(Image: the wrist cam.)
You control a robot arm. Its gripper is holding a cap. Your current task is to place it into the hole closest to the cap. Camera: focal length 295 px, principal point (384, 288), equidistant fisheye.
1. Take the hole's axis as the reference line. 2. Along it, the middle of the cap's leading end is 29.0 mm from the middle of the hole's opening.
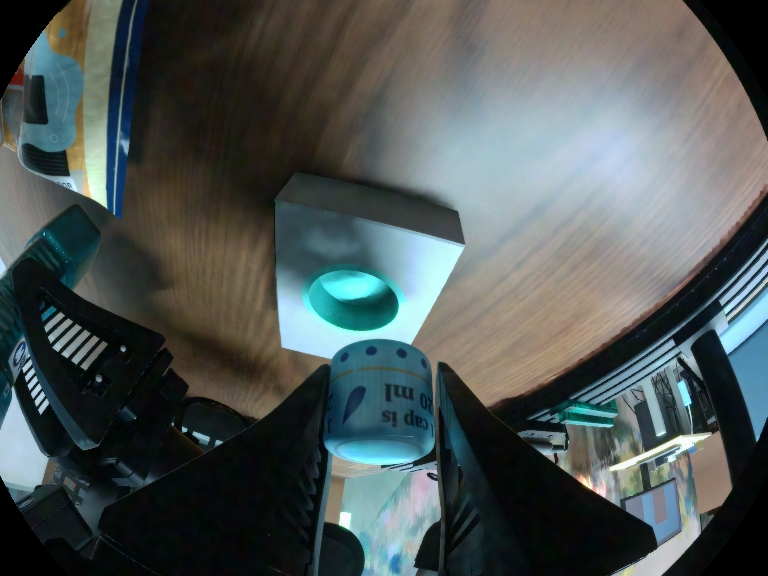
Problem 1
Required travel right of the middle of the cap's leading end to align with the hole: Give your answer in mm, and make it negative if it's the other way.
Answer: -13.6
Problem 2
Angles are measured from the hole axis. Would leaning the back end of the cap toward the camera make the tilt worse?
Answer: Yes
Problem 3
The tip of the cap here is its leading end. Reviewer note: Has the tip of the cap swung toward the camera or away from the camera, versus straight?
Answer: The tip has swung 6° away from the camera.
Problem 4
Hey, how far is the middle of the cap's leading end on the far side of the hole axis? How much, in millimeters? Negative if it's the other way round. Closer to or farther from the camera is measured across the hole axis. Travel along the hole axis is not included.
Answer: -3.3
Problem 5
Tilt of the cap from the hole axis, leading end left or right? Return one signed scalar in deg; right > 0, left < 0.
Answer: -4
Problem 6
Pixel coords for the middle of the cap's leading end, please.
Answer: (380, 368)
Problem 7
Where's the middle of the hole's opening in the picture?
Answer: (353, 304)
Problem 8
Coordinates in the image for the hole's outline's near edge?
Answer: (356, 271)
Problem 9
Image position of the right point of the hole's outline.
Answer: (398, 311)
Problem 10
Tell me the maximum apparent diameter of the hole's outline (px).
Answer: 90
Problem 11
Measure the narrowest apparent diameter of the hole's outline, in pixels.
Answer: 59
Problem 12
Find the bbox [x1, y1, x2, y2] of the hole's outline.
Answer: [308, 270, 398, 330]
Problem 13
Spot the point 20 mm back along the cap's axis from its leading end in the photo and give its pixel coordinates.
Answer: (379, 422)
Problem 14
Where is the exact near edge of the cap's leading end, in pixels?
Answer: (387, 336)
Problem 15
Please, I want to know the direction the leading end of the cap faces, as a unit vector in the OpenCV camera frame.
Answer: [0.01, -0.65, 0.76]
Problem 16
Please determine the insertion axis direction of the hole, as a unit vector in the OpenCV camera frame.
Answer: [0.09, -0.71, 0.69]
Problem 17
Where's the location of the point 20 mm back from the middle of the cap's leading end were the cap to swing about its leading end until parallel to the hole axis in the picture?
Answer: (374, 423)
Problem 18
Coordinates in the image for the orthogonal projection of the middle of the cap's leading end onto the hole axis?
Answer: (340, 366)
